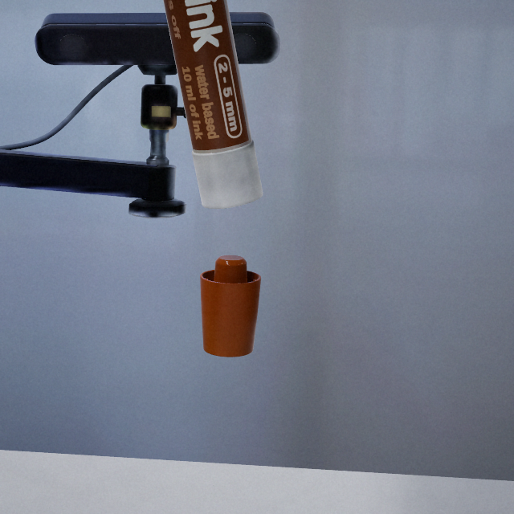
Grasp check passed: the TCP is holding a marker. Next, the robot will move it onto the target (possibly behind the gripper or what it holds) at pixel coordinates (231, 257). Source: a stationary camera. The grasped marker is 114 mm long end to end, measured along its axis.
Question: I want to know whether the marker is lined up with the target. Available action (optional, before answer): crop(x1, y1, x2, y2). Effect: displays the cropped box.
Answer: crop(160, 80, 350, 270)
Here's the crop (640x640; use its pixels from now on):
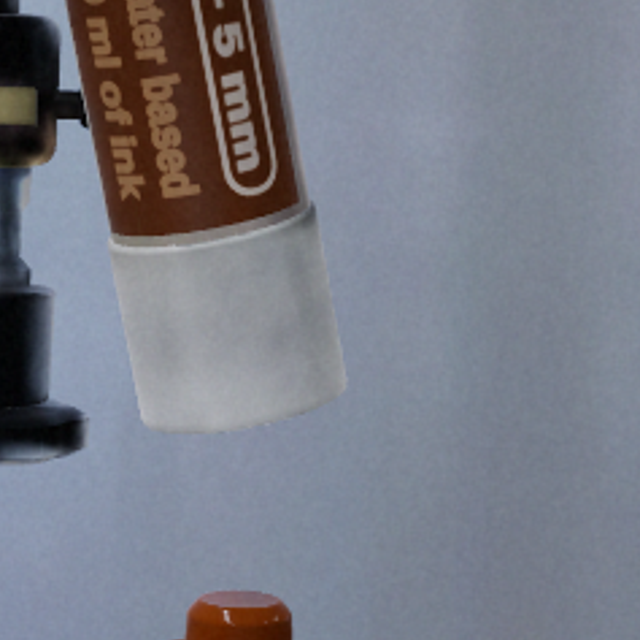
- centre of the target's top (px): (239, 598)
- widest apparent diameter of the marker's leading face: 208 px
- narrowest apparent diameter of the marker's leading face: 51 px
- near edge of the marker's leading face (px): (246, 430)
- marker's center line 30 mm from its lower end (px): (180, 58)
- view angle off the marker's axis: 76 degrees
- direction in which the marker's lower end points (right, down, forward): [0.17, 0.94, 0.30]
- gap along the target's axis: 17 mm
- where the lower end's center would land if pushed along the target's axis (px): (239, 597)
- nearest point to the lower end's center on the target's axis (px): (245, 404)
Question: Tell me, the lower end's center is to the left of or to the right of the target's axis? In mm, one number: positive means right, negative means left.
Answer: 0
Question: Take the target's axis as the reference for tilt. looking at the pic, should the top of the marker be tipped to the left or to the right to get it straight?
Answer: right
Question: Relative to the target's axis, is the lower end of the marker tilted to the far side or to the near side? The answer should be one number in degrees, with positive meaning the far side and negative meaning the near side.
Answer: 5
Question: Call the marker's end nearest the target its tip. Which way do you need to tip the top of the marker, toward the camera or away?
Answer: away
